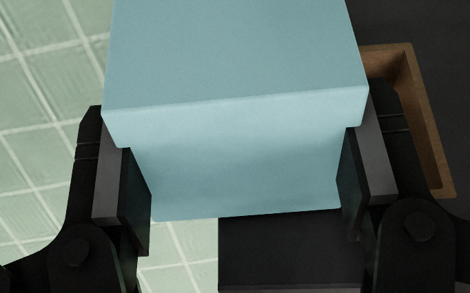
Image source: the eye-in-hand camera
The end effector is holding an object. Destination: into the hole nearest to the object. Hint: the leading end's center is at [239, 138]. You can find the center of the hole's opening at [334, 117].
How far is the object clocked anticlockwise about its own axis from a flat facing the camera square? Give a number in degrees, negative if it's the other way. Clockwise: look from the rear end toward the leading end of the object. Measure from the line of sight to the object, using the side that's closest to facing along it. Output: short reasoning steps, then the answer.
Across its leading end, its midline runs from [155, 146] to [325, 130]
Square to the camera, that would run from [155, 147] to [325, 128]
So it's rolled about 1° clockwise
Final answer: -1

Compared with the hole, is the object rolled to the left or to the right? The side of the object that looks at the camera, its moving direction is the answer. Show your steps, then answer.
Across its leading end, its midline runs from [155, 146] to [325, 130]
Matched to the hole, that would run from [155, 142] to [326, 134]
So it's rolled about 3° to the right
Final answer: right

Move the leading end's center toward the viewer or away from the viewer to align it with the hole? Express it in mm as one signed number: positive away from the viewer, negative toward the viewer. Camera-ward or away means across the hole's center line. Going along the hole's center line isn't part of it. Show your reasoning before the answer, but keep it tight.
Leading end at [239, 138], hole at [334, 117]
Gap along the axis ≈ 5.3 mm
Pushed straight in, it lands at [240, 147]
Its miss has a component of 33.2 px toward the viewer
Scale that way ≈ 2.68 px/mm
Offset = 33.2 / 2.68 = 12.4 mm
Final answer: 12.4

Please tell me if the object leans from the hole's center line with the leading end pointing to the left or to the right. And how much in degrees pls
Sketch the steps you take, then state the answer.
Leading end at [239, 138]
50 mm back along its center line: [225, 11]
If it were straight, that would be at [224, 13]
The difference has a component of 0.3 px to the right
At about 4.57 px/mm, that's 0.3 / 4.57 = 0.1 mm
Its rear end leans asin(0.1 / 50) = 0° that way
Final answer: 0°

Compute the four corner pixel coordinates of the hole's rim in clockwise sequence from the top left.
[247, 59], [404, 49], [443, 188], [253, 196]

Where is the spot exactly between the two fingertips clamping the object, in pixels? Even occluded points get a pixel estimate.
[234, 106]

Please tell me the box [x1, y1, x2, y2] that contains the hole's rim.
[247, 49, 443, 196]

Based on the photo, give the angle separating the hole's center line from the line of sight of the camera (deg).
36°

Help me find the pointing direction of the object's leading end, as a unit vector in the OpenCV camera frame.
[0.12, 0.57, 0.81]

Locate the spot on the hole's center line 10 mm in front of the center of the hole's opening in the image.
[337, 97]

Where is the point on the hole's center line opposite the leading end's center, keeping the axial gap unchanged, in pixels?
[336, 107]
